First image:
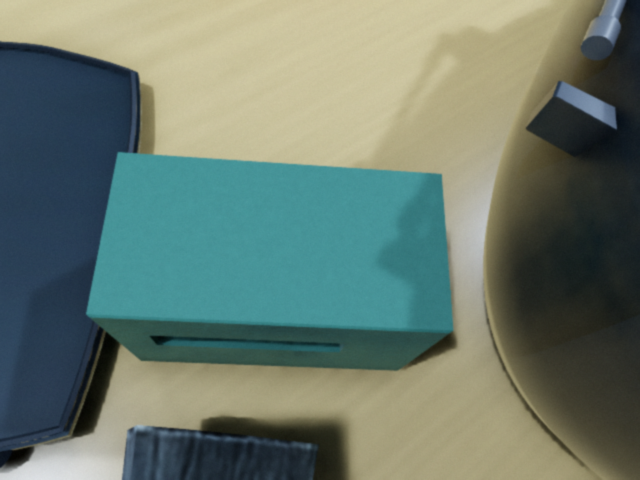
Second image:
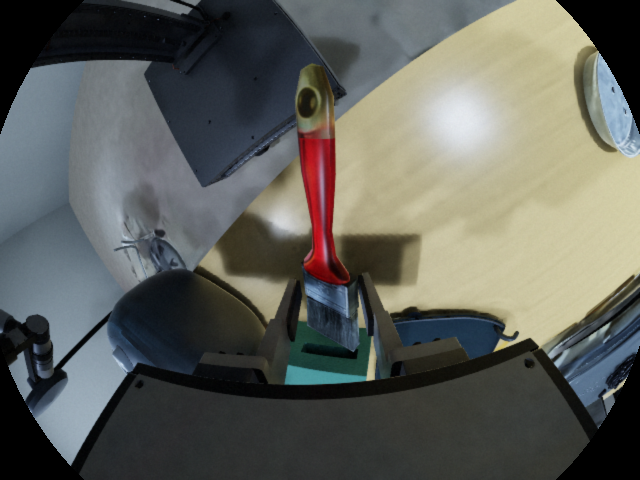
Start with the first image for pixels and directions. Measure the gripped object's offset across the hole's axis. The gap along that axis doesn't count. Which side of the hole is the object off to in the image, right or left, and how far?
Left, 3.5 mm
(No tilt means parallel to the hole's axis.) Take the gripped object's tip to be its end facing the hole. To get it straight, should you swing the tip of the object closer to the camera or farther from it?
closer
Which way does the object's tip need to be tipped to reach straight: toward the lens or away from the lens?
Toward the lens, by 5°.
